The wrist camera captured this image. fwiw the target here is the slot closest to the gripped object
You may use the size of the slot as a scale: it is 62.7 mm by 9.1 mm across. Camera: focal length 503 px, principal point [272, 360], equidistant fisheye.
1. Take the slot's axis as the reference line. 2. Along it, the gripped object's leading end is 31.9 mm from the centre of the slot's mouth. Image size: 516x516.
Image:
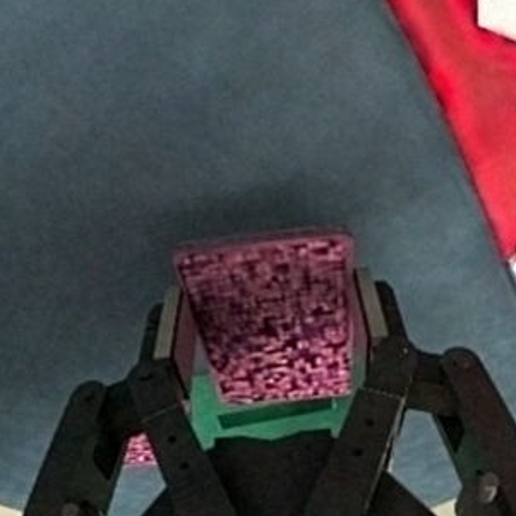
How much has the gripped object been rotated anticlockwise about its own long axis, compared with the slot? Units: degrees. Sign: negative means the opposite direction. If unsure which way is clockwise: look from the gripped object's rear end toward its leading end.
-6.3
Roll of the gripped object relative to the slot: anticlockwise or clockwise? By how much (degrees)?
clockwise, 6.3°
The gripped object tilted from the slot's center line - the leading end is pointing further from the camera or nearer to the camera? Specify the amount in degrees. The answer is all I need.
nearer, 3.8°
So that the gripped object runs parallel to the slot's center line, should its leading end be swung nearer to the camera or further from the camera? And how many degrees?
further, 3.8°
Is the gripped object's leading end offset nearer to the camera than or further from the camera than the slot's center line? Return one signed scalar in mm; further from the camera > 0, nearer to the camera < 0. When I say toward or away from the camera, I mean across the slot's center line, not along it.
-10.3
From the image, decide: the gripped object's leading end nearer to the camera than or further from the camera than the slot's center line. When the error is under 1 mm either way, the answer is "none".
nearer
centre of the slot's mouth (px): [275, 412]
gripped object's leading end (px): [285, 395]
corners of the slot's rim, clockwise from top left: [216, 415], [332, 393], [336, 408], [217, 430]
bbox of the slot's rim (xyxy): [216, 393, 336, 430]
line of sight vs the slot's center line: 29.4°
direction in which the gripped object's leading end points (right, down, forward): [0.11, 0.62, 0.78]
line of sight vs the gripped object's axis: 34.8°
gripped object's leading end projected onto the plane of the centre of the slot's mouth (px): [291, 426]
